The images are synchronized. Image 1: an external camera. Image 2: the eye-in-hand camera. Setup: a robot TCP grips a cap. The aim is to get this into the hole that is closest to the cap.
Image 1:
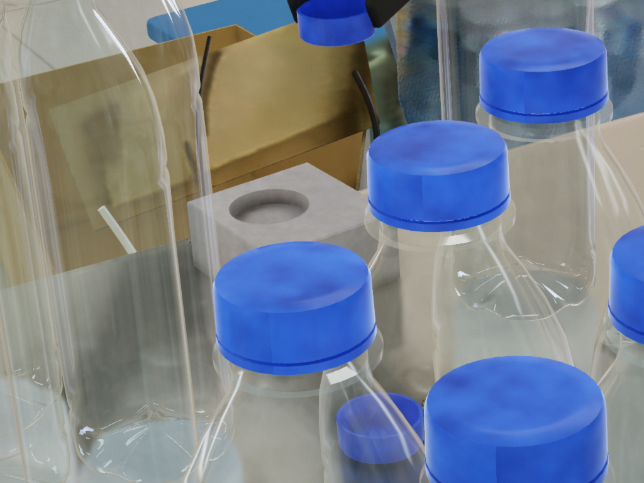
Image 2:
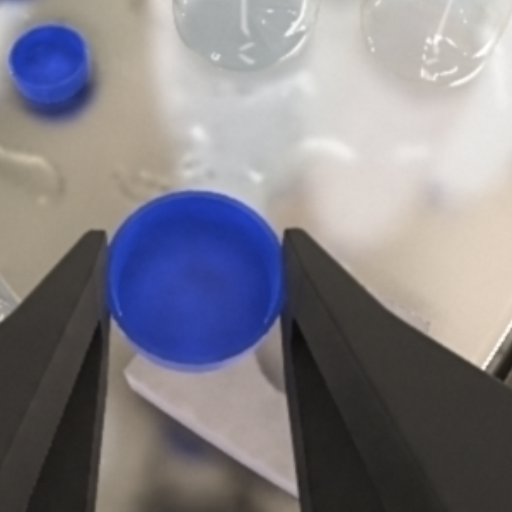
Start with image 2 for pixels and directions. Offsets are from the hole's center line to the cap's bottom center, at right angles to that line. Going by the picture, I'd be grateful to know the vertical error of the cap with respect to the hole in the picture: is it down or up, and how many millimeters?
Down, 6.2 mm
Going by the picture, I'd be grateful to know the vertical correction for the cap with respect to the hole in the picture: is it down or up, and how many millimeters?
Up, 6.2 mm
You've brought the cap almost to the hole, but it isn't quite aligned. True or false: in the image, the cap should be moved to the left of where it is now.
False
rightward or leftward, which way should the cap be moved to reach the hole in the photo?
rightward
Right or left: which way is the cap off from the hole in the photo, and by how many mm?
Left, 32.0 mm
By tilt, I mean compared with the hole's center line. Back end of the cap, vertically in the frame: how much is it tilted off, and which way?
2°, down
